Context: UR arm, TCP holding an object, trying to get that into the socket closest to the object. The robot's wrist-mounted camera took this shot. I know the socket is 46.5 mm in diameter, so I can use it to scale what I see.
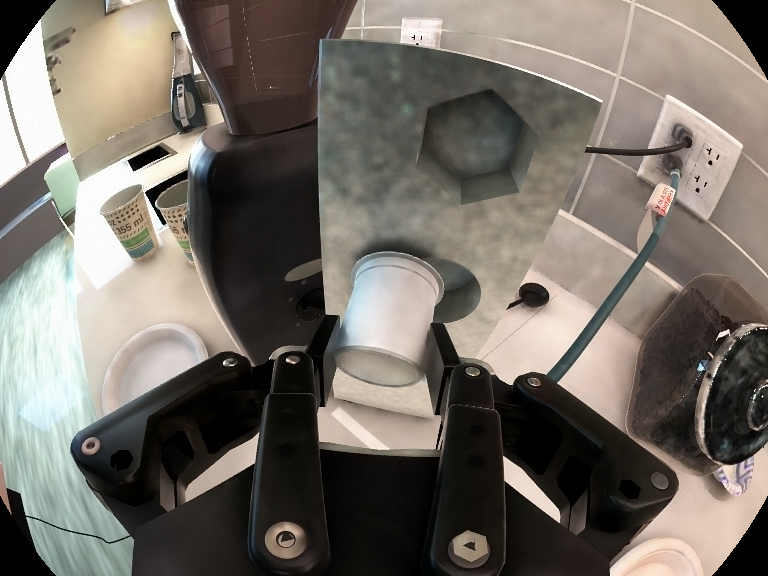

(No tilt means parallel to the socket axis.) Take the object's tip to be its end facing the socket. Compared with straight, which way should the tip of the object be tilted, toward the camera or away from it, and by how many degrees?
Away from the camera, 6°
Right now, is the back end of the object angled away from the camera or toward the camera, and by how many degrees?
Away from the camera, 6 degrees
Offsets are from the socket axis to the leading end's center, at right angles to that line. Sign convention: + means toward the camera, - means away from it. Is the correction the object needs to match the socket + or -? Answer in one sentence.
The correction is -.
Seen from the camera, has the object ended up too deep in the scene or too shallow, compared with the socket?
Too shallow
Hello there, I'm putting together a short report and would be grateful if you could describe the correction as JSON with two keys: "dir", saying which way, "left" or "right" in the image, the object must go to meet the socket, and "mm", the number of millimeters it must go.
{"dir": "right", "mm": 18.8}
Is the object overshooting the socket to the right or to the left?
left
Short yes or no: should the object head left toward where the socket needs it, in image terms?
No
